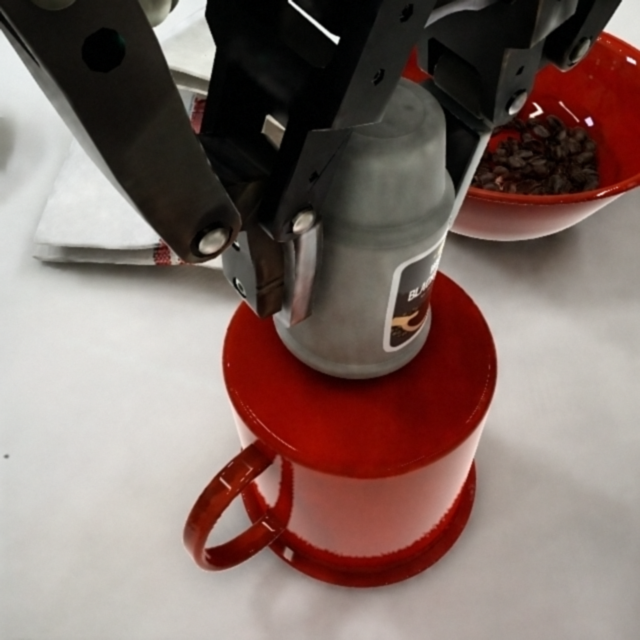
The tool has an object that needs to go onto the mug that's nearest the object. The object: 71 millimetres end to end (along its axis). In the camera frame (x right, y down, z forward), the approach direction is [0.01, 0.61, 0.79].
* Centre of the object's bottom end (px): (350, 313)
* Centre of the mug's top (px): (360, 342)
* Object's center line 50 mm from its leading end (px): (366, 184)
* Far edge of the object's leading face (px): (354, 253)
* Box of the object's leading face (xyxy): [272, 254, 428, 381]
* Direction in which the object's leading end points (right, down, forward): [-0.03, 0.57, 0.82]
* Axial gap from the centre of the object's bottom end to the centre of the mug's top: 3 mm
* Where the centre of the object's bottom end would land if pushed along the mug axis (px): (350, 319)
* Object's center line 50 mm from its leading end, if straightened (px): (357, 176)
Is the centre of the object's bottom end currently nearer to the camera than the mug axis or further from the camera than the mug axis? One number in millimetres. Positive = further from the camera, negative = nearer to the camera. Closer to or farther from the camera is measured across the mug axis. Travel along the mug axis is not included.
8
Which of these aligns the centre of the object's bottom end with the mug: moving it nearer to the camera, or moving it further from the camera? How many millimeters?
Nearer, 8 mm
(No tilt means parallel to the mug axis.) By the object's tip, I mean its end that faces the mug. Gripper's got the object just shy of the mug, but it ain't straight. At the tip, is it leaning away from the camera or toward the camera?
Away
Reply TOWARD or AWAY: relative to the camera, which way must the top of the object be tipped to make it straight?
AWAY
